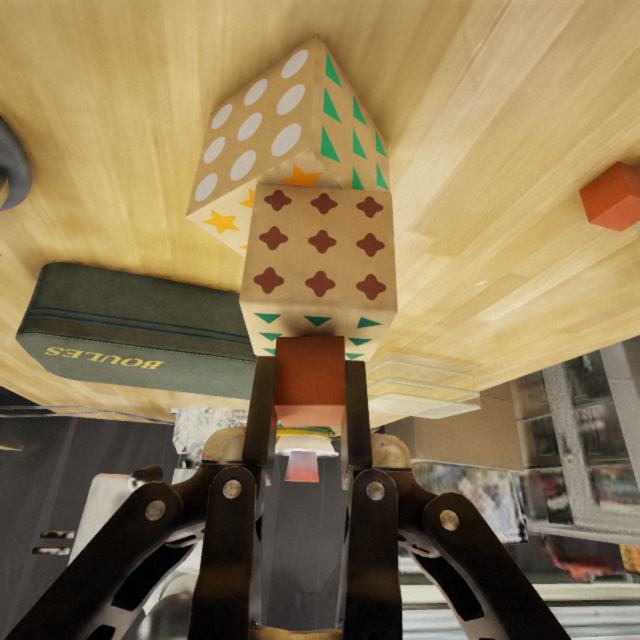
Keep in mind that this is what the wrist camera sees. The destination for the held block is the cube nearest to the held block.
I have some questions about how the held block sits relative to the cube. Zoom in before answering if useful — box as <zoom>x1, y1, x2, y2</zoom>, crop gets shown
<zoom>160, 180, 460, 480</zoom>
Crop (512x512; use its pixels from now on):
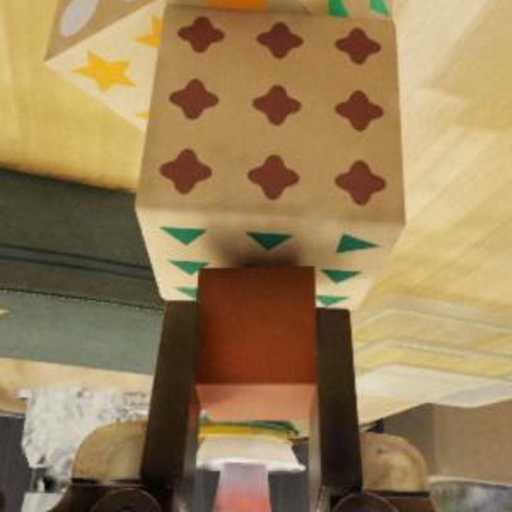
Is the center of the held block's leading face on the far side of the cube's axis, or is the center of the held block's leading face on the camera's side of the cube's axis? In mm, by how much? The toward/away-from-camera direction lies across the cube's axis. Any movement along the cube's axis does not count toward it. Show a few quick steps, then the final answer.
Leading end at [261, 293], cube at [264, 270]
Gap along the axis ≈ 6.0 mm
Pushed straight on, it lands at [263, 268]
Its miss has a component of 2.3 px towards the camera
Scale that way ≈ 1.61 px/mm
Offset = 2.3 / 1.61 = 1.4 mm
Answer: 1.4 mm to the camera's side
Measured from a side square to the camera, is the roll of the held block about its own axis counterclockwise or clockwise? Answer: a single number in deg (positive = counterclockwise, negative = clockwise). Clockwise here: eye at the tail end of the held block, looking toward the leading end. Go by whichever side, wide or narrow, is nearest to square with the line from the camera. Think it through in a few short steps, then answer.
Across its leading end, its midline runs from [208, 293] to [316, 292]
Square to the camera, that would run from [207, 291] to [315, 294]
So it's rolled about 6° counterclockwise
Answer: 6
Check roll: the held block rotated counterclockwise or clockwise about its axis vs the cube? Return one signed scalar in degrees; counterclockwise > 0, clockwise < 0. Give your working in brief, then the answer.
Across its leading end, its midline runs from [208, 293] to [316, 292]
Matched to the cube, that would run from [207, 290] to [315, 295]
So it's rolled about 8° counterclockwise
Answer: 8
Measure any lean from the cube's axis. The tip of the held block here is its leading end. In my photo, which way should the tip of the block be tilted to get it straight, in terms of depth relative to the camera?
Toward the camera
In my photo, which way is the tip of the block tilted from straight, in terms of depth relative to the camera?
Away from the camera
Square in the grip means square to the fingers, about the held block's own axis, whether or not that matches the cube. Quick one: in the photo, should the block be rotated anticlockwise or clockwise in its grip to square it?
It should be rotated clockwise in its grip.
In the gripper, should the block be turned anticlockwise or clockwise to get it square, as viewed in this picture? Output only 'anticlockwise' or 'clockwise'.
clockwise
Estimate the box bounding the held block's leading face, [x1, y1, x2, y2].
[198, 265, 317, 316]
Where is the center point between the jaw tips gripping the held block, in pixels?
[257, 331]
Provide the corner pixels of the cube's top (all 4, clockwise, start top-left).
[133, 211], [407, 228], [358, 313], [160, 301]
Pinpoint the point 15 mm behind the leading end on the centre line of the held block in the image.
[259, 355]
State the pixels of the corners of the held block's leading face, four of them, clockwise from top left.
[198, 267], [315, 265], [317, 315], [216, 316]
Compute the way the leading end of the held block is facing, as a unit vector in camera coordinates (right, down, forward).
[0.02, -0.86, 0.51]
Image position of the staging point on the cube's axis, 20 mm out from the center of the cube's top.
[260, 355]
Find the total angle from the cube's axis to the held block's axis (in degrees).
6
